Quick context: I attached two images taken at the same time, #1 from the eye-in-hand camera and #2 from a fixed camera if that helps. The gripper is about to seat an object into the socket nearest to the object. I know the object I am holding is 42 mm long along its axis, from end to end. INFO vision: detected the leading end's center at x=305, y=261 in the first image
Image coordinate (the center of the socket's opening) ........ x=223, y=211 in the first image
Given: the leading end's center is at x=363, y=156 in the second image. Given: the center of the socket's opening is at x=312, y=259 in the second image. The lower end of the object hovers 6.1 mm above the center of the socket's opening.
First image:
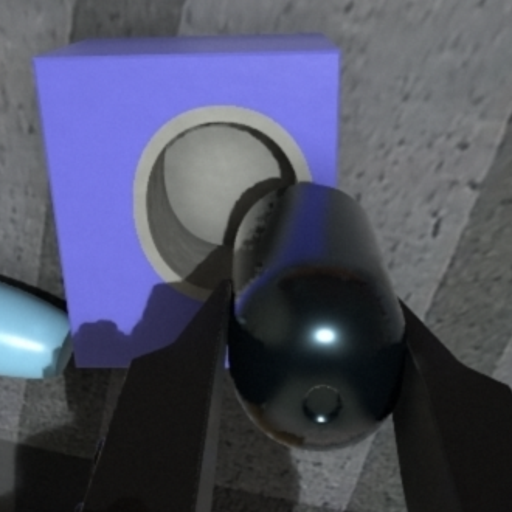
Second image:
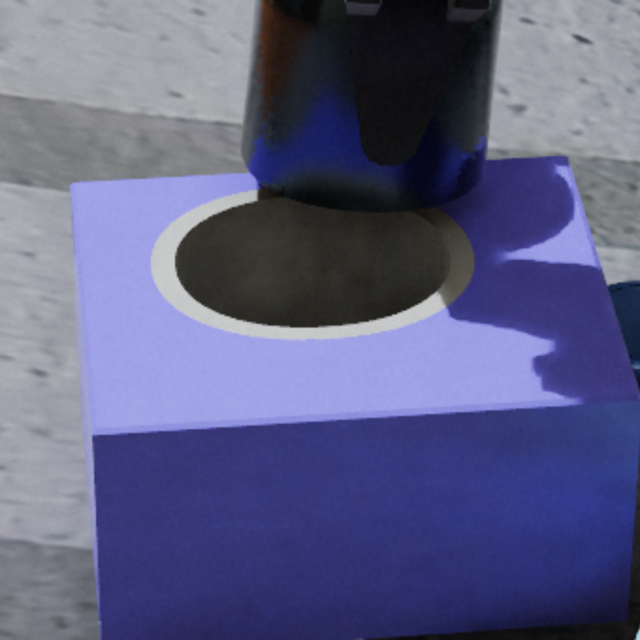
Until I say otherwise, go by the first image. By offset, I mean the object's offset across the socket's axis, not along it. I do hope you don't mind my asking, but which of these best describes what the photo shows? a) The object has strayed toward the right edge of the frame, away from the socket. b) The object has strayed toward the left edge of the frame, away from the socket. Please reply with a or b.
a
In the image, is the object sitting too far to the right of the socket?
Yes
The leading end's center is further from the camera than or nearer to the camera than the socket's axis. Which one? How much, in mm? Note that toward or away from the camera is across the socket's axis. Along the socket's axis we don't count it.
further, 9 mm
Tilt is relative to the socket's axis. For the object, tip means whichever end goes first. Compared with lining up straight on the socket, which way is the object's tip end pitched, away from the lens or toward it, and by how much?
Toward the lens, 5°
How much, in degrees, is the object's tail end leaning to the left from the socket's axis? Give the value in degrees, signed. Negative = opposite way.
0
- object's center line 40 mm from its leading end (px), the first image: x=321, y=396
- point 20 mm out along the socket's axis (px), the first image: x=216, y=250
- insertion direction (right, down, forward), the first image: [0.05, -0.33, 0.94]
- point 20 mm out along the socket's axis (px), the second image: x=312, y=145
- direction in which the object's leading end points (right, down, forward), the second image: [-0.09, 0.82, 0.56]
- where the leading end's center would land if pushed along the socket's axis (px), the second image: x=362, y=190
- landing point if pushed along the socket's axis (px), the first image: x=303, y=249
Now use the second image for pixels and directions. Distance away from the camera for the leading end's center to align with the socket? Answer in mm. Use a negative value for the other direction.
-19
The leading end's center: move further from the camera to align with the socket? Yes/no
no
